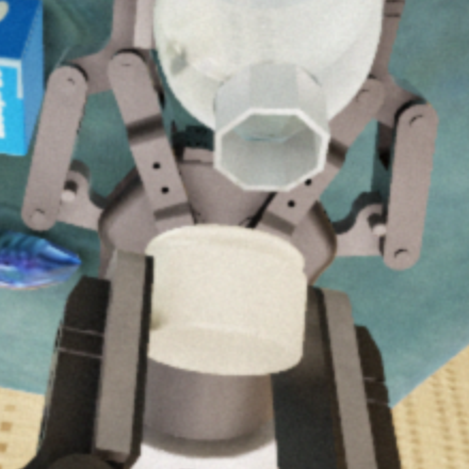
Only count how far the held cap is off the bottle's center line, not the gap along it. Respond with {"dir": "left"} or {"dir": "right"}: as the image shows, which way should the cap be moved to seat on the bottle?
{"dir": "right"}
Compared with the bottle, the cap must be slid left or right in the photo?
Right
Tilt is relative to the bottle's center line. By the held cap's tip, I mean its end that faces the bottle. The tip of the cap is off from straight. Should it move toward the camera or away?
away
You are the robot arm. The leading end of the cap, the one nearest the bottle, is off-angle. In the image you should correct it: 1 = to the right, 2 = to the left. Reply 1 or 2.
2
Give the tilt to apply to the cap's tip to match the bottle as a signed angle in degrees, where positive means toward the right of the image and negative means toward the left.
-4°
